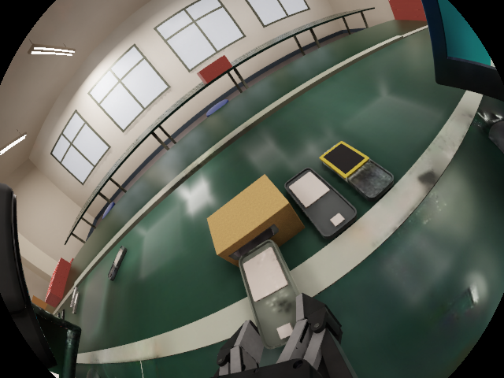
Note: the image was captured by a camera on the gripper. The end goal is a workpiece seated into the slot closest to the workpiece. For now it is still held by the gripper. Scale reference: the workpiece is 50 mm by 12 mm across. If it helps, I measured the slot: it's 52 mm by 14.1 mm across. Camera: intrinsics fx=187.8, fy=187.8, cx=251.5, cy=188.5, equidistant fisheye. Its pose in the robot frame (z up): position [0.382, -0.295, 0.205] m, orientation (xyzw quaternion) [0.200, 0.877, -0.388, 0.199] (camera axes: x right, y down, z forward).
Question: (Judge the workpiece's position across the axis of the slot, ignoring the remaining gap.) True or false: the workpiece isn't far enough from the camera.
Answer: False
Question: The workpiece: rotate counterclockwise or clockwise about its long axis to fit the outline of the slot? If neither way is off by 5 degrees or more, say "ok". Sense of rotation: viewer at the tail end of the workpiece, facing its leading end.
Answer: ok
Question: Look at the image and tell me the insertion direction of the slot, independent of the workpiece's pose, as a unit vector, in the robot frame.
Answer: [0.18, -0.98, 0.00]
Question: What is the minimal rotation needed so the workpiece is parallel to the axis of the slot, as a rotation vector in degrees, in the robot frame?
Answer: [-3, -1, 4]
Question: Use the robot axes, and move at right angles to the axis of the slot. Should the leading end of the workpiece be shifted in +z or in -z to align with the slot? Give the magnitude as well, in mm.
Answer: 10.2 mm +z
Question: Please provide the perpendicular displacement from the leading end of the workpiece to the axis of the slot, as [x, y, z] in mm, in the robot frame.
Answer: [-4.1, -0.8, 10.2]
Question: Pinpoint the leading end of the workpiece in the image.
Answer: [256, 250]
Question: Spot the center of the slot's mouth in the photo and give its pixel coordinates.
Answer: [254, 243]
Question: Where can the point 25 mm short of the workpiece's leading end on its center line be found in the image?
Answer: [262, 266]
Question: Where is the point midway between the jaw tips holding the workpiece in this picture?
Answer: [280, 317]
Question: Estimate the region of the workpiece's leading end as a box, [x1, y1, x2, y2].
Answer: [239, 238, 272, 260]
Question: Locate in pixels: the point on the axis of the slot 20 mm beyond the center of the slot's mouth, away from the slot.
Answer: [260, 256]
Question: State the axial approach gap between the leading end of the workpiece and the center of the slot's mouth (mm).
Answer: 1.5
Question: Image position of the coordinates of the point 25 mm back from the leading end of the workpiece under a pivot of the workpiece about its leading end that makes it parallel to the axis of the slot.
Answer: [264, 266]
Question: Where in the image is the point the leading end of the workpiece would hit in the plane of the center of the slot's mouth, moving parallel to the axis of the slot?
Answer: [255, 249]
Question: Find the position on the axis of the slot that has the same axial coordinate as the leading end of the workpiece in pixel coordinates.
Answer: [254, 244]
